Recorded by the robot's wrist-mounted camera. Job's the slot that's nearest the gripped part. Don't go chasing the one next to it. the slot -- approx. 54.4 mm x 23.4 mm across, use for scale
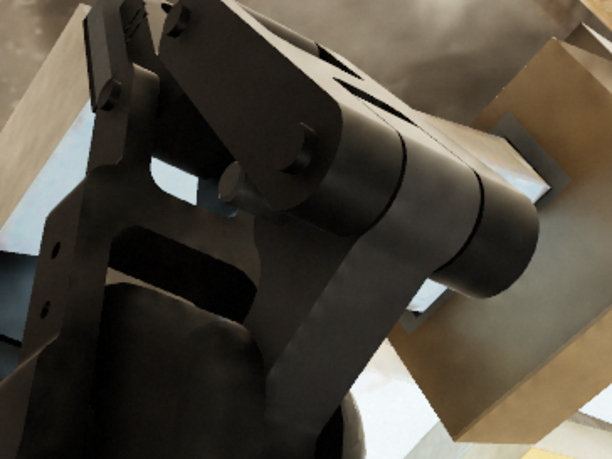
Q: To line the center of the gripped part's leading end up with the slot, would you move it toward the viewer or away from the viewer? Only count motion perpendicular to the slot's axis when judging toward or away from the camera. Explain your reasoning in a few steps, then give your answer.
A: Leading end at (463, 227), slot at (457, 225)
Gap along the axis ≈ 3.2 mm
Pushed straight in, it lands at (470, 228)
Its miss has a component of 13.2 px toward the viewer
Scale that way ≈ 3.13 px/mm
Offset = 13.2 / 3.13 = 4.2 mm
Final answer: away
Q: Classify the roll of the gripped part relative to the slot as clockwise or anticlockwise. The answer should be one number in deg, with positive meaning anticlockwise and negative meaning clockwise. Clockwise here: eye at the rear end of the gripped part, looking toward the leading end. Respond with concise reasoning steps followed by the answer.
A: Across its leading end, its midline runs from (404, 286) to (527, 162)
Matched to the slot, that would run from (403, 285) to (528, 163)
So it's rolled about 1° anticlockwise
Final answer: +1
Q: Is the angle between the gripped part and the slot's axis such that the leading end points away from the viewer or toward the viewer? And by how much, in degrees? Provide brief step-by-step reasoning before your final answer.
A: Leading end at (463, 227)
50 mm back along its center line: (345, 200)
If it were straight, that would be at (342, 200)
The difference has a component of 2.3 px toward the viewer
At about 3.1 px/mm, that's 2.3 / 3.1 = 0.7 mm
Its rear end leans asin(0.7 / 50) = 1° that way, so its leading end points away from the viewer
Final answer: away, 1°
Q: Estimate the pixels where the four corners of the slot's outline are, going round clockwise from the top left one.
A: (499, 129), (552, 188), (416, 318), (375, 258)
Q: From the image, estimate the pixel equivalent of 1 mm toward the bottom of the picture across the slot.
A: 3.5
